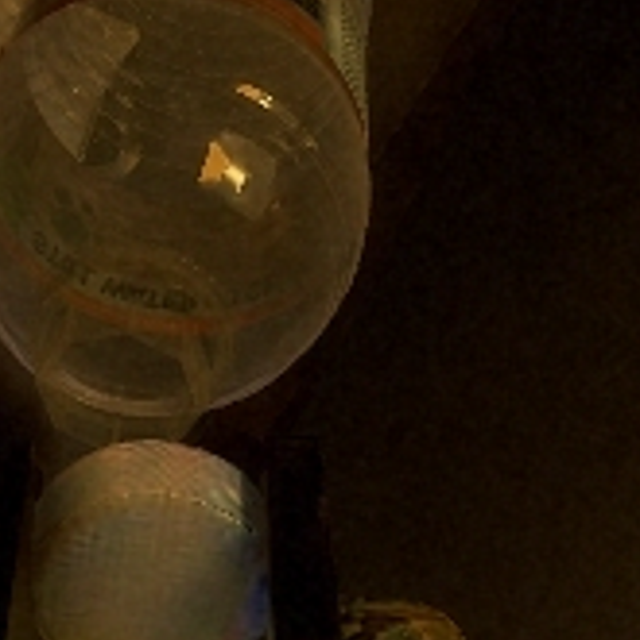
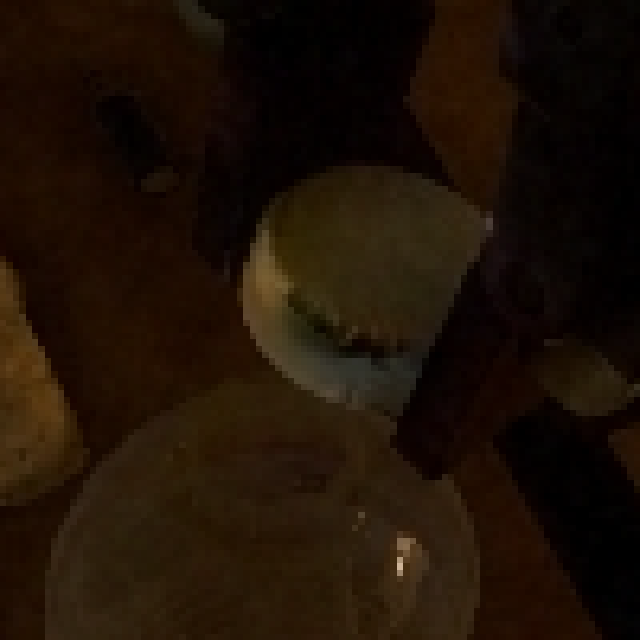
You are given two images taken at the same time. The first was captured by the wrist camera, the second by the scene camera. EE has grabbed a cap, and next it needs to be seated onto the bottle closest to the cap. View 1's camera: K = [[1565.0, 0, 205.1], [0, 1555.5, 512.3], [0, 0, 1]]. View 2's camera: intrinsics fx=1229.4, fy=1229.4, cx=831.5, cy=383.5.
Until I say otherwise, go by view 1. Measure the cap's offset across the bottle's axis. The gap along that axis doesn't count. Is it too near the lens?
Yes

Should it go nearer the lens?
No

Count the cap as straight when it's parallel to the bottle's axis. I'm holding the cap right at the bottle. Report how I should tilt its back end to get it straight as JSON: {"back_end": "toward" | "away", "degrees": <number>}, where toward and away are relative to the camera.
{"back_end": "away", "degrees": 9}

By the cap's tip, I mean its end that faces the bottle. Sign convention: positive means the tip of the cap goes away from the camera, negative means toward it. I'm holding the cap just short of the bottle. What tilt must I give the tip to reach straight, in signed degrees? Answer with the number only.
-9

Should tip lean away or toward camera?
toward

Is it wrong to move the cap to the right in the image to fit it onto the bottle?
Yes

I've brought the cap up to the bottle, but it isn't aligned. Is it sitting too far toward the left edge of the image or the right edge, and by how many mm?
The right edge, 7.7 mm

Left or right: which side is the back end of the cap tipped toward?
Right

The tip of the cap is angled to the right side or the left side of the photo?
It is angled to the left side.

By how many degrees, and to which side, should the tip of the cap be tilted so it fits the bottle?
5° to the right
